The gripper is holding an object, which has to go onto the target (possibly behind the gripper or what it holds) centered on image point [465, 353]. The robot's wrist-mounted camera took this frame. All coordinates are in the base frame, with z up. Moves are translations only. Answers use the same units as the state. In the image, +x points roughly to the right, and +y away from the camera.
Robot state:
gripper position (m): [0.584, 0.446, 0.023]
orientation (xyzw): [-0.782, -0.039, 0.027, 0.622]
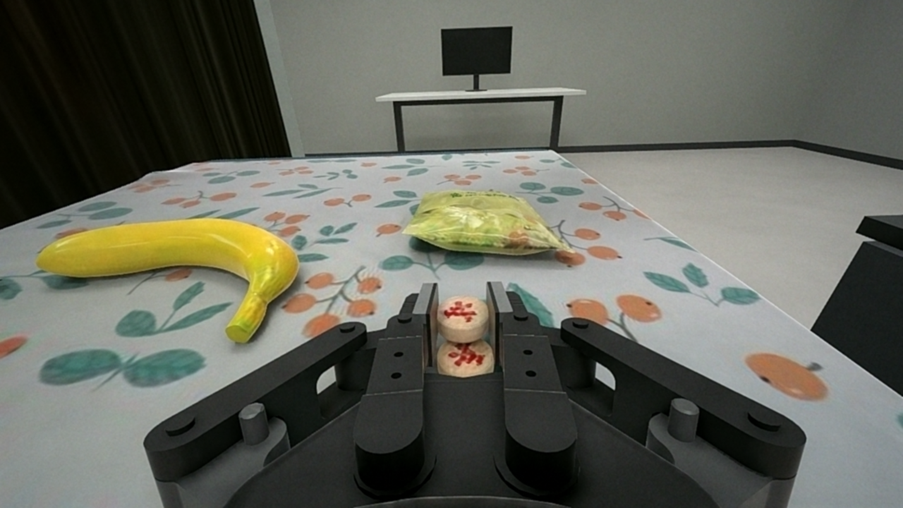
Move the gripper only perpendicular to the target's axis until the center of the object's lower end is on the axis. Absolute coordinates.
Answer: [0.586, 0.432, 0.023]
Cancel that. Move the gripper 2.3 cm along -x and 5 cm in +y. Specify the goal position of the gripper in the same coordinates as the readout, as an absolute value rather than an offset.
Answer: [0.561, 0.496, 0.023]
